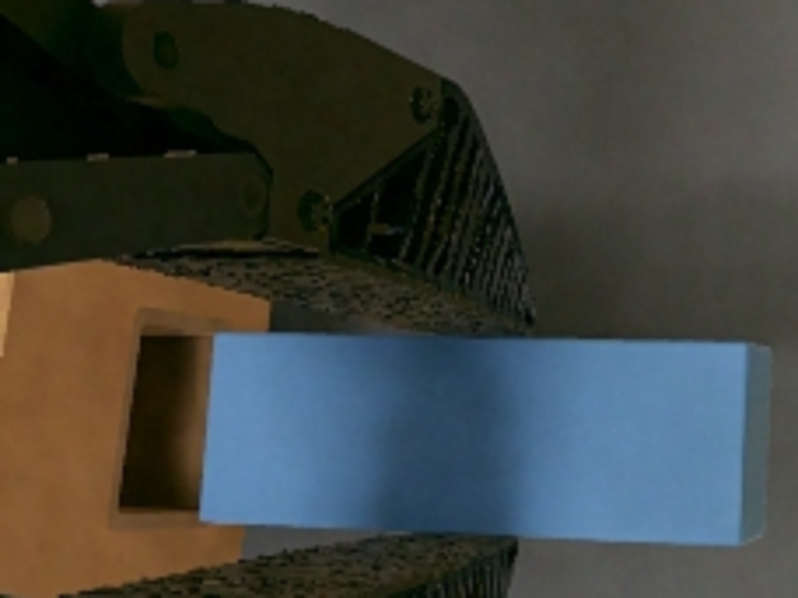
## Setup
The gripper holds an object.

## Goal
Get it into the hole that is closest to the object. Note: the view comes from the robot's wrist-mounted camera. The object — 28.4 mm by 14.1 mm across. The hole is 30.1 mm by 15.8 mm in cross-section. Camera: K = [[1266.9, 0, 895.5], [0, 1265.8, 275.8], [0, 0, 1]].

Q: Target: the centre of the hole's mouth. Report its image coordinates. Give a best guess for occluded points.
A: (173, 419)
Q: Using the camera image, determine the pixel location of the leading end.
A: (235, 425)
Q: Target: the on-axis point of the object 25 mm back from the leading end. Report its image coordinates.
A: (384, 430)
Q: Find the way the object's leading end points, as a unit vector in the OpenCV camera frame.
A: [-0.99, -0.01, 0.16]
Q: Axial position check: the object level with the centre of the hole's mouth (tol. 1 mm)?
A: no
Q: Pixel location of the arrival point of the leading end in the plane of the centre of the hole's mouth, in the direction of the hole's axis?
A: (145, 423)
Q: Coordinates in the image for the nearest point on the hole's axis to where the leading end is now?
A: (262, 422)
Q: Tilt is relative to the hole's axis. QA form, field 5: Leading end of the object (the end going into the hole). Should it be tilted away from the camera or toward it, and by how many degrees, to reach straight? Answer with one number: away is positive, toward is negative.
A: 12°
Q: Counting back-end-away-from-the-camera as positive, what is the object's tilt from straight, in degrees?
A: 12 degrees
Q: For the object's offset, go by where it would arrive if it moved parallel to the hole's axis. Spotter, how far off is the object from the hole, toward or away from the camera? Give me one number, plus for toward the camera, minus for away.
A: +5.0 mm
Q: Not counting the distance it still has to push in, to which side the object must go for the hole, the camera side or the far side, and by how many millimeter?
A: To the far side, 5.0 mm.
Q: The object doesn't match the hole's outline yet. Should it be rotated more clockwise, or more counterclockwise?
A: It should be rotated more clockwise.
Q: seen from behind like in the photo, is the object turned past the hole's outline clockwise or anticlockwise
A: anticlockwise
